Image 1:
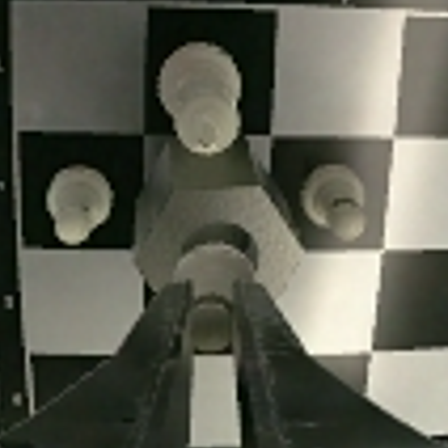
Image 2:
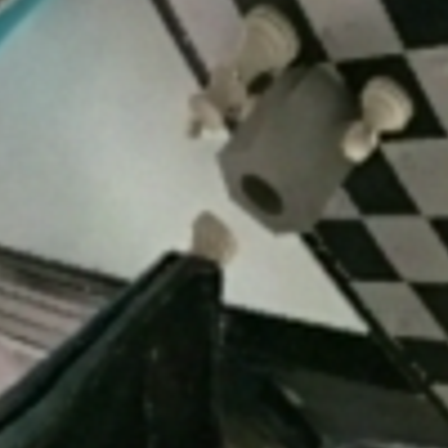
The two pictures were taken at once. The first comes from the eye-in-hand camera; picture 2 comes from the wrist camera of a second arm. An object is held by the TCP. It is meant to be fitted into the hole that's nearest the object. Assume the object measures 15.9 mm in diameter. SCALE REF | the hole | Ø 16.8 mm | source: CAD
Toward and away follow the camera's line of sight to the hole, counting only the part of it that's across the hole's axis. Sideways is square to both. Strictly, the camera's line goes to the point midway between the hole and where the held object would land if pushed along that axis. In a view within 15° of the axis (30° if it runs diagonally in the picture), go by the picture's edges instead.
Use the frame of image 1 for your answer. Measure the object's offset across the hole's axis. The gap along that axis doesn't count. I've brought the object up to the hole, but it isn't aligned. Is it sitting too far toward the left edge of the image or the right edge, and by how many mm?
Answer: The left edge, 1.5 mm

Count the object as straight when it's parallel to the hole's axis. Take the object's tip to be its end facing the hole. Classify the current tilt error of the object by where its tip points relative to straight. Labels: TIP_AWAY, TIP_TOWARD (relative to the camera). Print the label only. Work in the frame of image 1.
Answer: TIP_AWAY

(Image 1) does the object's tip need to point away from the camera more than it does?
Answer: no

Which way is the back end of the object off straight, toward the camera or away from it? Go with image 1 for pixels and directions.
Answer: Toward the camera, by 4.7°.

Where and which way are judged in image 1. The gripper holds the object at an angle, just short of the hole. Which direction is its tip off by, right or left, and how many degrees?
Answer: Right, 6.0 degrees

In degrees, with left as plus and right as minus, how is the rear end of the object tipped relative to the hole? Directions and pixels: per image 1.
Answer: +6.0°

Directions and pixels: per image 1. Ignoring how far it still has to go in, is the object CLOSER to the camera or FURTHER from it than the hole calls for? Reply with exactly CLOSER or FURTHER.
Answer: CLOSER
